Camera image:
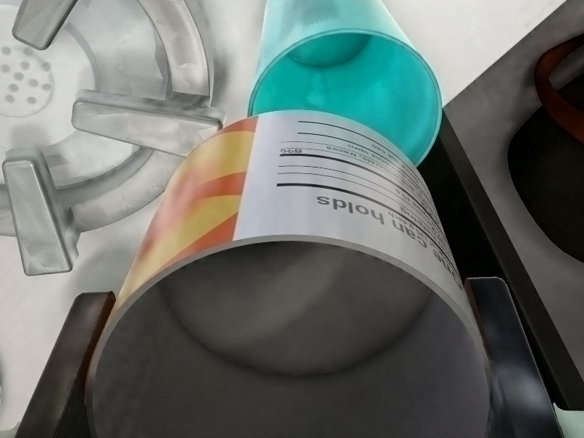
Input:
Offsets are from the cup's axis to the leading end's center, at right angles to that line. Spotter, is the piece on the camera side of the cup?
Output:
No

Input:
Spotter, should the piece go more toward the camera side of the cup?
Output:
Yes

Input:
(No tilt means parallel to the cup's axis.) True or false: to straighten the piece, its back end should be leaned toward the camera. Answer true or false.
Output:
false

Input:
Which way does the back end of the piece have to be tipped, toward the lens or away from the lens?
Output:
Away from the lens

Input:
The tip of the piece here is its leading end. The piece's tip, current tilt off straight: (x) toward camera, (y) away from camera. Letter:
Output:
y

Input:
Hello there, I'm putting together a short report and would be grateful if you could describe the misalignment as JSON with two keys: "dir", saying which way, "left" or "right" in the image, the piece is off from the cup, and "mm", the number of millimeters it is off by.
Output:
{"dir": "left", "mm": 15.7}

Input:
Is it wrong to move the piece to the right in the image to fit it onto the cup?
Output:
No

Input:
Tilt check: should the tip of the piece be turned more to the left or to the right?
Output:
left
